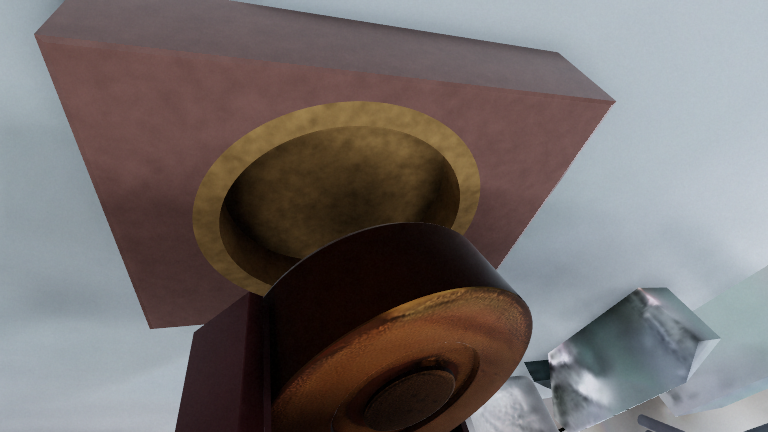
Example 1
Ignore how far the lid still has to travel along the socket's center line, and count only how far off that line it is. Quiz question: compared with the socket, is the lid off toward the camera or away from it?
Away from it
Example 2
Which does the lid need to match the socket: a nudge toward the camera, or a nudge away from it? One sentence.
It needs a nudge toward the camera.
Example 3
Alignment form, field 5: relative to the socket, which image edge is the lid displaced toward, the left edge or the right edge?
Right edge
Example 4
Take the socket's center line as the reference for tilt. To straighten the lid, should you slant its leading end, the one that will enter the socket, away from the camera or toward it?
toward
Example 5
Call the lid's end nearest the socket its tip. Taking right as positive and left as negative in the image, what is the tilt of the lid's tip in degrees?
-11°
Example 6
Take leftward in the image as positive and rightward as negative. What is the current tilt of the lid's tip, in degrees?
11°
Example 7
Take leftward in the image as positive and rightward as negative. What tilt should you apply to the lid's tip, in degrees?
-11°
